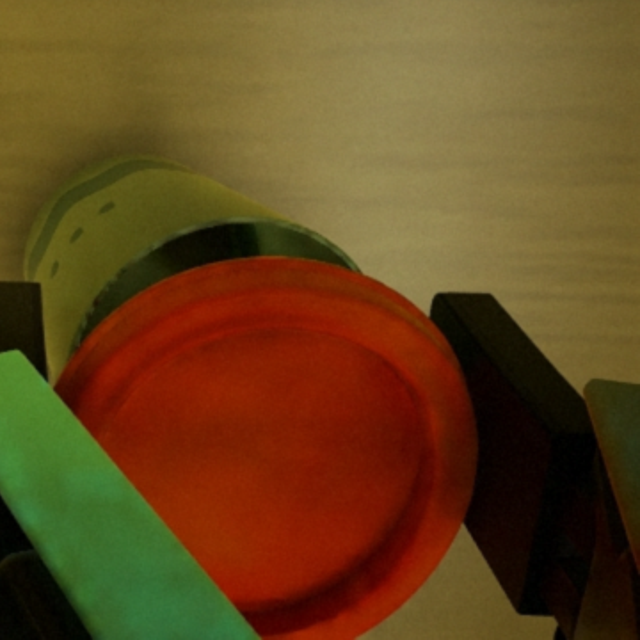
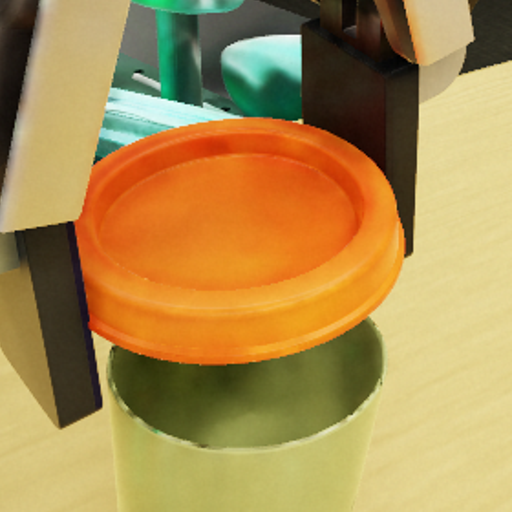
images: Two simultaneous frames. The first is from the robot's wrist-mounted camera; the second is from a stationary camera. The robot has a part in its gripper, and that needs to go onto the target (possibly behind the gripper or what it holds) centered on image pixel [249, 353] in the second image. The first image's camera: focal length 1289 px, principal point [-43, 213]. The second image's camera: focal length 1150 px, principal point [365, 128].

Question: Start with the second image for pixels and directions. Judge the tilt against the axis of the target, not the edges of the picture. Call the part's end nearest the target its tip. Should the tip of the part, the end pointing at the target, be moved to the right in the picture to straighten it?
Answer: No
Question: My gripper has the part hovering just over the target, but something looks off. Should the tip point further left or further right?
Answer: Further left.
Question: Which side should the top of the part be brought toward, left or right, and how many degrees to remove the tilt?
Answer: Right, 2°
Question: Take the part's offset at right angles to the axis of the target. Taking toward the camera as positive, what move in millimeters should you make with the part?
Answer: -3 mm
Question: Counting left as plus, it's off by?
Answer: 2 mm
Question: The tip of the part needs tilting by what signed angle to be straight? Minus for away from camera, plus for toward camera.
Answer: +5°
